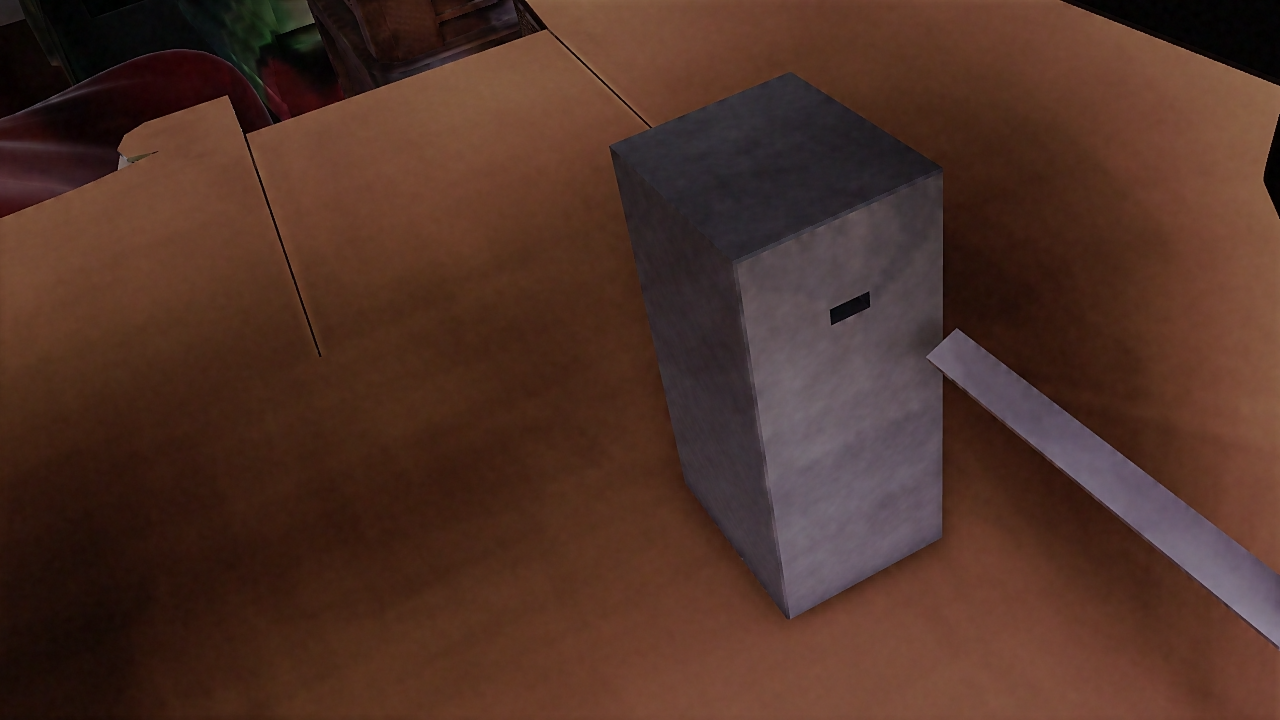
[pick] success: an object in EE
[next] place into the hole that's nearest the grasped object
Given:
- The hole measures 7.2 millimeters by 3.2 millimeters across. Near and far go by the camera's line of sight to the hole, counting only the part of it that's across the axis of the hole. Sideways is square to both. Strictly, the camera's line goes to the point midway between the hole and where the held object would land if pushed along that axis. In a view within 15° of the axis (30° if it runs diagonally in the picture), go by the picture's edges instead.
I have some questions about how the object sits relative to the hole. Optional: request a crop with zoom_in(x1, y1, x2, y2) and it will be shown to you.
zoom_in(790, 190, 1100, 500)
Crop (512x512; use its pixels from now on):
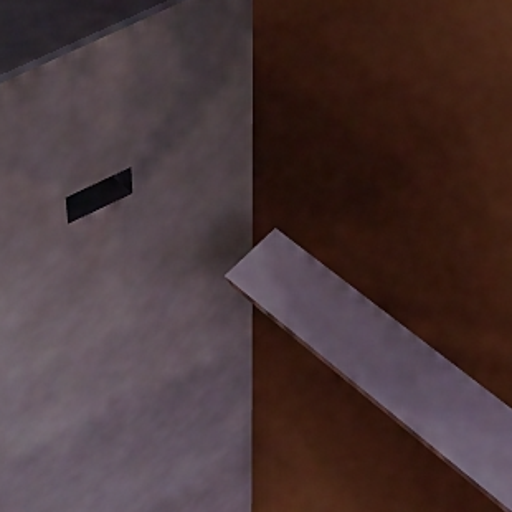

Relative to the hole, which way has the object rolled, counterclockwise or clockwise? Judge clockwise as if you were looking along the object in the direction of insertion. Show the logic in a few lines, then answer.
Across its leading end, its midline runs from (228, 281) to (279, 233)
Matched to the hole, that would run from (225, 272) to (281, 243)
So it's rolled about 25° counterclockwise
So: counterclockwise

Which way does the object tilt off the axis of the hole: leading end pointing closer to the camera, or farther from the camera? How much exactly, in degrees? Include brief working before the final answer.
Leading end at (253, 257)
20 mm back along its center line: (419, 389)
If it were straight, that would be at (414, 389)
The difference has a component of 3.7 px farther from the camera
At about 6.7 px/mm, that's 3.7 / 6.7 = 0.6 mm
Its rear end leans asin(0.6 / 20) = 2° that way, so its leading end points closer to the camera
So: 2 deg closer

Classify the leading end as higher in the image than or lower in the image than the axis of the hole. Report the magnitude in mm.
4.6 mm higher

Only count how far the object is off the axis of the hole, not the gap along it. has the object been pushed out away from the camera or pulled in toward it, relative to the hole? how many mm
pushed out away from the camera, 2.8 mm

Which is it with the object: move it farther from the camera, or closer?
Move it closer to the camera, 2.8 mm.

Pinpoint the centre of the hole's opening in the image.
(99, 195)

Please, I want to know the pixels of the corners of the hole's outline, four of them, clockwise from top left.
(65, 197), (131, 166), (132, 193), (67, 224)

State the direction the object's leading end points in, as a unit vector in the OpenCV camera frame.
[-0.46, -0.53, 0.71]

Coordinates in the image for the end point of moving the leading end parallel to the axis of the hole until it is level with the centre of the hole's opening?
(147, 170)

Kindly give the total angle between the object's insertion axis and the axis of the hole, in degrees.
2
